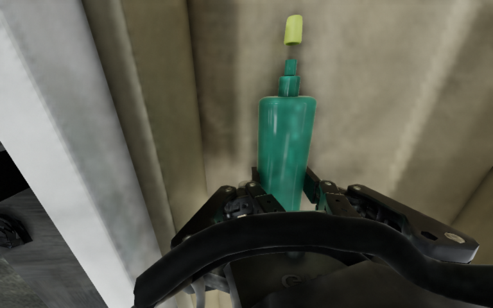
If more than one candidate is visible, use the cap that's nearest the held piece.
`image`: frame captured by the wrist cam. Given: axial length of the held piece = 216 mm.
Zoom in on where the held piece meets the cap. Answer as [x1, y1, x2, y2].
[250, 20, 350, 120]
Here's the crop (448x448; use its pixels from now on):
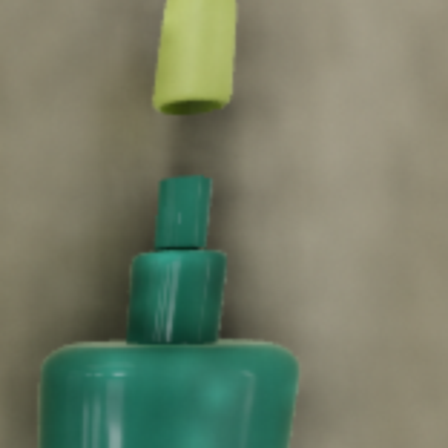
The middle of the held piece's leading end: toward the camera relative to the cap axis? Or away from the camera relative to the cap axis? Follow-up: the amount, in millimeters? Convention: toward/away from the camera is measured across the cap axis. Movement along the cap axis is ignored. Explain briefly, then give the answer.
Leading end at [185, 180], cap at [191, 107]
Gap along the axis ≈ 9.8 mm
Pushed straight in, it lands at [191, 109]
Its miss has a component of 2.4 px away from the camera
Scale that way ≈ 1.42 px/mm
Offset = 2.4 / 1.42 = 1.7 mm
So: Away, 1.7 mm
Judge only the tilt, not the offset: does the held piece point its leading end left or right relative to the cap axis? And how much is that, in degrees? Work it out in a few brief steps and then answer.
Leading end at [185, 180]
30 mm back along its center line: [169, 370]
If it were straight, that would be at [167, 370]
The difference has a component of 1.2 px right
At about 5.63 px/mm, that's 1.2 / 5.63 = 0.2 mm
Its tail end leans asin(0.2 / 30) = 0° that way
So: 0°
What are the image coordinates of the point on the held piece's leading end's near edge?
[185, 176]
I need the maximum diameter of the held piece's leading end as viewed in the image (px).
54 px
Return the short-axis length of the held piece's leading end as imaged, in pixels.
8 px
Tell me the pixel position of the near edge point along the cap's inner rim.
[191, 100]
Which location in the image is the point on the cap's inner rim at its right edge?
[223, 105]
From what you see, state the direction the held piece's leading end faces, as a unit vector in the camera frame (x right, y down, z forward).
[-0.01, -0.92, -0.39]
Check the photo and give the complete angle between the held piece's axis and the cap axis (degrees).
1°
